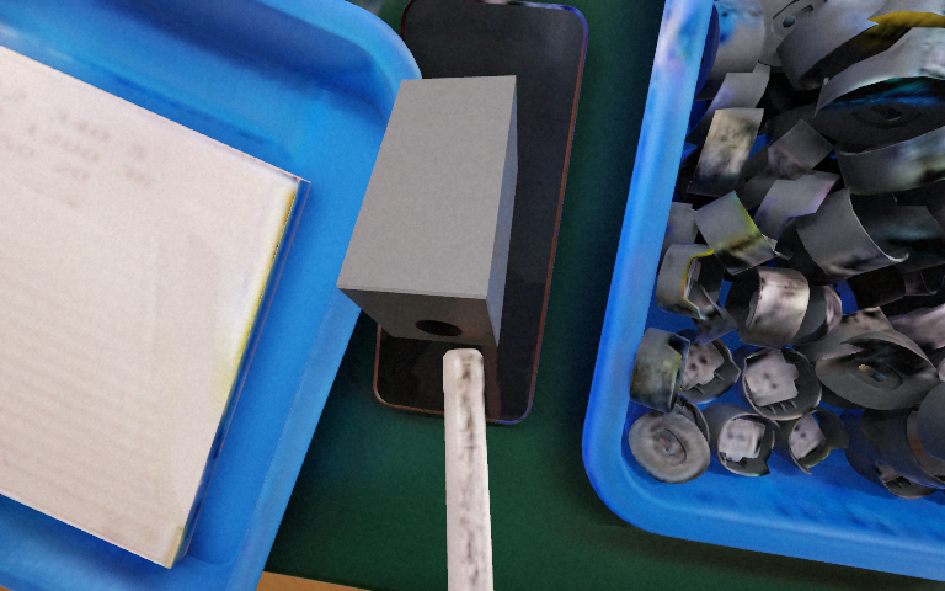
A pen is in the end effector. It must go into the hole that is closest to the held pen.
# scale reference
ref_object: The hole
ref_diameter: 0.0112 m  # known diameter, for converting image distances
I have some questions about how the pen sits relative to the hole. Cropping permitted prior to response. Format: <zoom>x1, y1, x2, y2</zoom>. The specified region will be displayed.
<zoom>330, 270, 610, 550</zoom>
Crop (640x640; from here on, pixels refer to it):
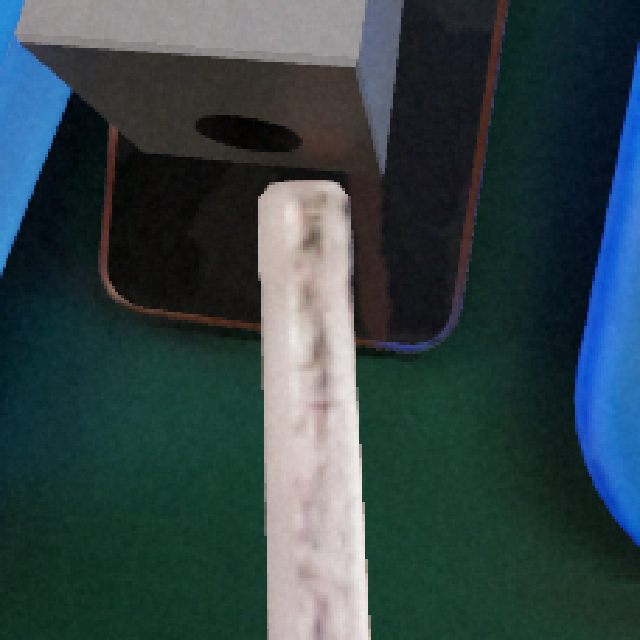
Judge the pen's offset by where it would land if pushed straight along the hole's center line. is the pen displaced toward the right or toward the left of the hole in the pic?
toward the right
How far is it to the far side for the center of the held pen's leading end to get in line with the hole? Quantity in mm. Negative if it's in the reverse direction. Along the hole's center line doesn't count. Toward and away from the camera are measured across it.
-1.0
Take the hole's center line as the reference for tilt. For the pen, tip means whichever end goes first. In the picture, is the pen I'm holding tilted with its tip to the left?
Yes
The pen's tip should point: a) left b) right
b
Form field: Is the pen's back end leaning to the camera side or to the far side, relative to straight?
The back end leans 6° to the far side.
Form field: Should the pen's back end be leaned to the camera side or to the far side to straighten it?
The back end should be leaned 6° to the camera side.
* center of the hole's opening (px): (248, 134)
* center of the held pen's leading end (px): (302, 184)
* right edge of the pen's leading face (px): (347, 183)
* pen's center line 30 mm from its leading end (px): (313, 521)
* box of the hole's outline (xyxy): [194, 115, 303, 152]
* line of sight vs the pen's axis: 83 degrees
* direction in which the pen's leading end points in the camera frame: [-0.04, -0.96, 0.27]
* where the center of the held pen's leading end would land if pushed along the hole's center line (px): (308, 147)
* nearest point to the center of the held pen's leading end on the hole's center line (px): (241, 172)
